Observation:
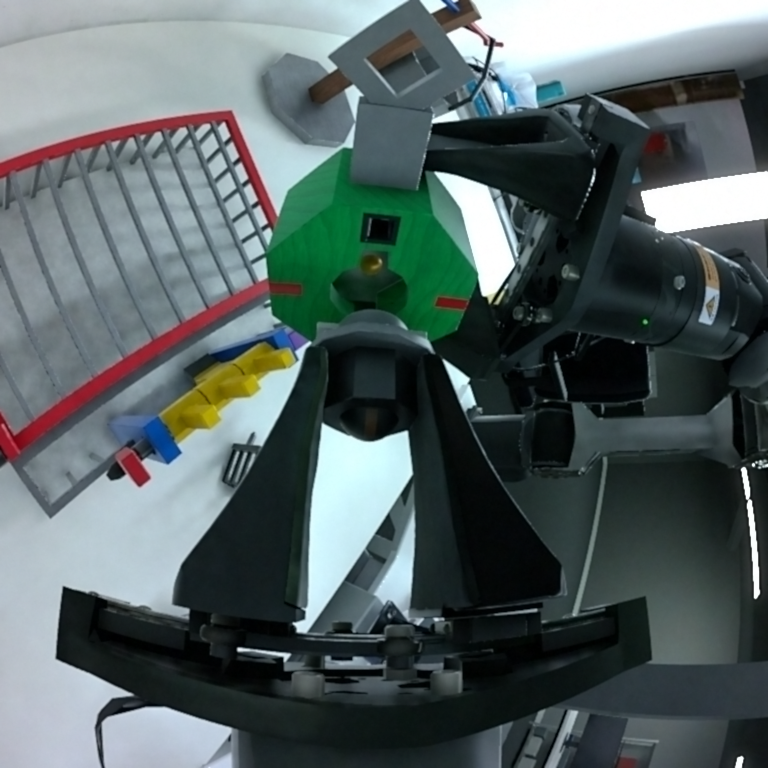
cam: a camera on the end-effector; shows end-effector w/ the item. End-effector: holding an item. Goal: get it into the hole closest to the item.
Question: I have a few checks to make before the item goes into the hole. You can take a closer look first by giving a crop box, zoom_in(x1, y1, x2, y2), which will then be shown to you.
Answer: zoom_in(200, 190, 500, 490)
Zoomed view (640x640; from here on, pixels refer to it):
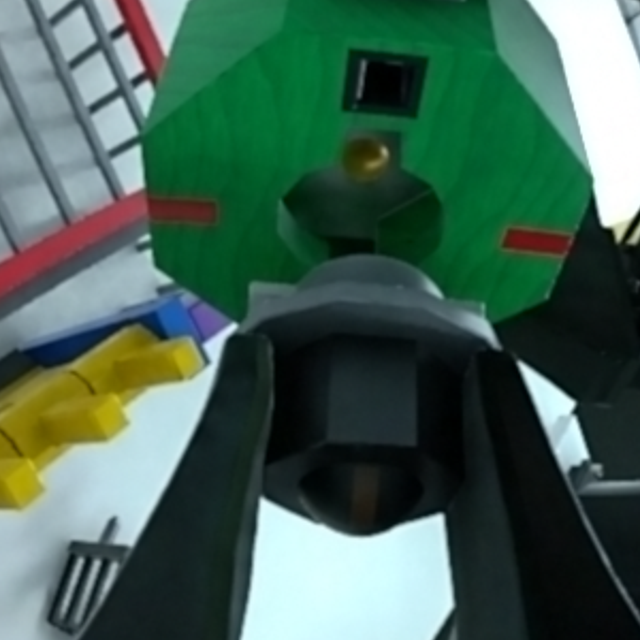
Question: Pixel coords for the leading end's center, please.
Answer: (366, 299)
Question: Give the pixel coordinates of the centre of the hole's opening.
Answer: (362, 222)
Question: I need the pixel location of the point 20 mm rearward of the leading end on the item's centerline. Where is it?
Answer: (362, 412)
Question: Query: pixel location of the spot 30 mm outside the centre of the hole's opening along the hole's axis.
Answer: (358, 386)
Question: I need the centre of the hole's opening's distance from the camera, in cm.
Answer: 12.8 cm
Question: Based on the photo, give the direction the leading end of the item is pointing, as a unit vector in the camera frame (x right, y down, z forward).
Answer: [0.01, -0.86, 0.50]
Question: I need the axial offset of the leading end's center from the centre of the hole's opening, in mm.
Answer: 8.6
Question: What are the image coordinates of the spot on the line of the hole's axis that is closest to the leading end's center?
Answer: (361, 263)
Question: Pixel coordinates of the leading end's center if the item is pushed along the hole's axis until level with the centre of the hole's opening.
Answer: (367, 258)
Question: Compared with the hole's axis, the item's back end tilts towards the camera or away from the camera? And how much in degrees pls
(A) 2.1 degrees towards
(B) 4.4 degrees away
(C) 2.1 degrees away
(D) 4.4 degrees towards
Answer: C
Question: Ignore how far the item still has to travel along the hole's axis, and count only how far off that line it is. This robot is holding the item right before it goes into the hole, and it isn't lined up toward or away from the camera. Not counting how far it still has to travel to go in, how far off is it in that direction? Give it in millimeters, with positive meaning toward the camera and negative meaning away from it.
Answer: -8.0 mm
